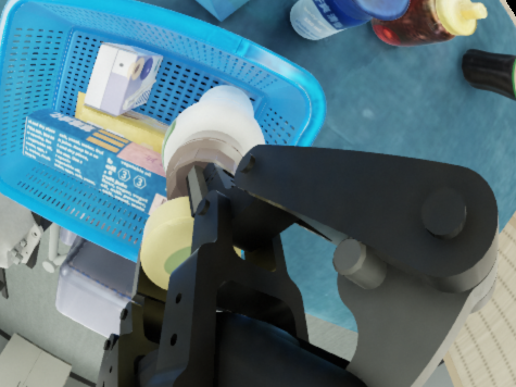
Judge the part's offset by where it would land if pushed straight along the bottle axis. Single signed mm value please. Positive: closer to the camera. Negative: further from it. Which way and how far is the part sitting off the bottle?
-16
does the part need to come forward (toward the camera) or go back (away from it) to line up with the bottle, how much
forward, 16 mm
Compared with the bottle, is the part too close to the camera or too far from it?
Too far
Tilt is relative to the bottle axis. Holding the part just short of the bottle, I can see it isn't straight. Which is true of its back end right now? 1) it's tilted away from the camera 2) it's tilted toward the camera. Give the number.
2
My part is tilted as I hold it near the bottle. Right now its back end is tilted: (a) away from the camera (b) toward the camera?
b
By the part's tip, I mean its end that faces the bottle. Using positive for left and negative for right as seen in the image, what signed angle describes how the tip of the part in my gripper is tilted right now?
12.5°
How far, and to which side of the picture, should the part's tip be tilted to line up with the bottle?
12.5° to the right
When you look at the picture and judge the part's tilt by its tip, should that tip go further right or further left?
The tip should go further right.
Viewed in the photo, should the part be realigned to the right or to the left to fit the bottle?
Right
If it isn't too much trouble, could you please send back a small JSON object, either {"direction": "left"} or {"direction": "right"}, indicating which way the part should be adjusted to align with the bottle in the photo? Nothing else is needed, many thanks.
{"direction": "right"}
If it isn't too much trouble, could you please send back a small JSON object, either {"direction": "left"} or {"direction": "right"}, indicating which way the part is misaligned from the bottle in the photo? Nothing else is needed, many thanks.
{"direction": "left"}
